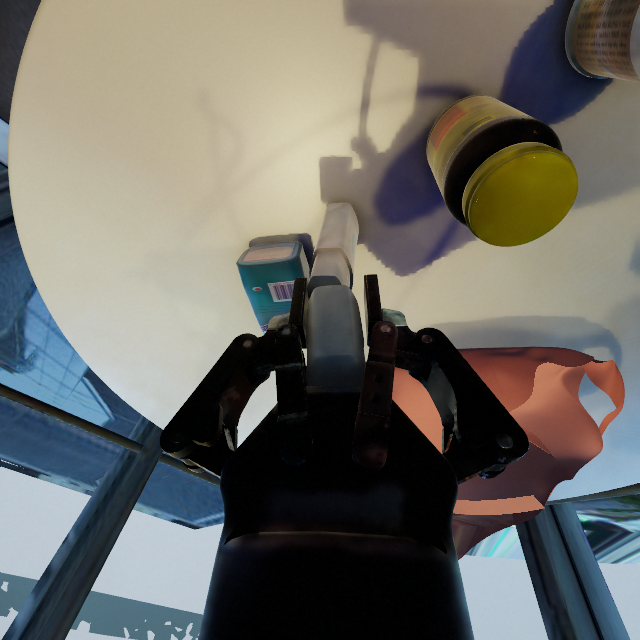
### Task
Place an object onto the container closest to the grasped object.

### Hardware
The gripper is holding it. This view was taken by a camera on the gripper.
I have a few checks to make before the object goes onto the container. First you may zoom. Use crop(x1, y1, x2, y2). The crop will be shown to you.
crop(240, 230, 440, 430)
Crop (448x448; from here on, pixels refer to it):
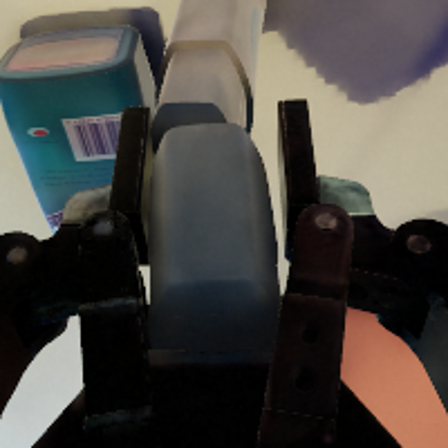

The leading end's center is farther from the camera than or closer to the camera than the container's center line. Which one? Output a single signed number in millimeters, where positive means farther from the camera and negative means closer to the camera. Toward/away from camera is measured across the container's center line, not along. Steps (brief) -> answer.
Leading end at (209, 191), container at (194, 164)
Gap along the axis ≈ 12.5 mm
Pushed straight on, it lands at (214, 159)
Its miss has a component of 8.4 px closer to the camera
Scale that way ≈ 2.89 px/mm
Offset = 8.4 / 2.89 = 2.9 mm
Final answer: -2.9

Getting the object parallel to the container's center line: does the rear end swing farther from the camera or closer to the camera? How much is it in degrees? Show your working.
If it were straight, the object would be seen about 42° from end-on
It's seen about 47° from end-on
Its rear end leans 47 - 42 = 5° farther from the camera, so its leading end points closer to the camera
Final answer: Closer, 5 degrees

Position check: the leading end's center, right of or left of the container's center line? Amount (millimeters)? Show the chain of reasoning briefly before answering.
Leading end at (209, 191), container at (194, 164)
Gap along the axis ≈ 12.5 mm
Pushed straight on, it lands at (214, 159)
Its miss has a component of 19.1 px right
Scale that way ≈ 3.77 px/mm
Offset = 19.1 / 3.77 = 5.1 mm
Final answer: Right, 5.1 mm
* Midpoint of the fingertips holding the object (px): (215, 128)
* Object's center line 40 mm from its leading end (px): (216, 330)
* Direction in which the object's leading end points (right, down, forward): [-0.01, -0.75, 0.67]
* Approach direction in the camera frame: [0.14, -0.68, 0.72]
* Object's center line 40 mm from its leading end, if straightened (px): (189, 319)
